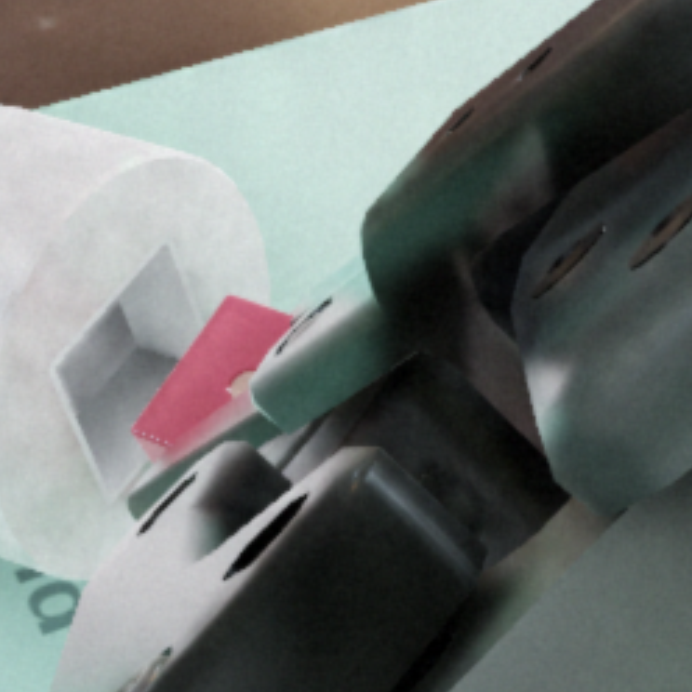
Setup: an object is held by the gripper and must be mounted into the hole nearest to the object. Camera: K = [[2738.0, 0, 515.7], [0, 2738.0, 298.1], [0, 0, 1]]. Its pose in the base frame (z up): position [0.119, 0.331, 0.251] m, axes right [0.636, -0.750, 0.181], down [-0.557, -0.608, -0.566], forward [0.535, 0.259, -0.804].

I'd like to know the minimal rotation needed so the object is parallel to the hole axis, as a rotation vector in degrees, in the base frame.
[1, 1, 3]

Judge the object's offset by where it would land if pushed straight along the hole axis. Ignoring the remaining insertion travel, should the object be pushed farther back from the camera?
No.

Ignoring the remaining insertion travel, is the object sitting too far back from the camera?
Yes.

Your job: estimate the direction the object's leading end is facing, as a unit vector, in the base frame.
[-0.09, 0.90, -0.42]

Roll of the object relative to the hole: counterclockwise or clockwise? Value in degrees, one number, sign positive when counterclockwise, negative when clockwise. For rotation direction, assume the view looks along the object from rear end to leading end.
10

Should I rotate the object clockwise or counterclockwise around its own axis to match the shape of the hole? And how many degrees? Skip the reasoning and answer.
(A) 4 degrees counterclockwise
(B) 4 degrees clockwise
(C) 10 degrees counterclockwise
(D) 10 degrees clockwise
D

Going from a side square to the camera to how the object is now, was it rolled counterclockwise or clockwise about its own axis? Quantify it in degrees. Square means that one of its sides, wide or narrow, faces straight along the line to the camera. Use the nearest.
Clockwise, 23 degrees

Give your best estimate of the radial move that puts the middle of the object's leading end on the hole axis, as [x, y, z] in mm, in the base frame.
[0.0, 0.9, 1.9]

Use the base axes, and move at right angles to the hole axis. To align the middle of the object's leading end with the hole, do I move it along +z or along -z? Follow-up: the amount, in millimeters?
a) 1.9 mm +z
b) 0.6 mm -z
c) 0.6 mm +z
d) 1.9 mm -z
a
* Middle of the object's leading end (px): (211, 409)
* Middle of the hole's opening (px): (138, 369)
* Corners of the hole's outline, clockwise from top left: (166, 240), (215, 371), (110, 497), (54, 368)
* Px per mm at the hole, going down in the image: 11.9
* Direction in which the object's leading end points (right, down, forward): [-0.81, -0.26, 0.52]
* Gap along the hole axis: 7.2 mm
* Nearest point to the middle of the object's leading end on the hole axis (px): (206, 391)
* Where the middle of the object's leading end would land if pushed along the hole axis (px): (144, 388)
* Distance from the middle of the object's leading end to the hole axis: 2.1 mm
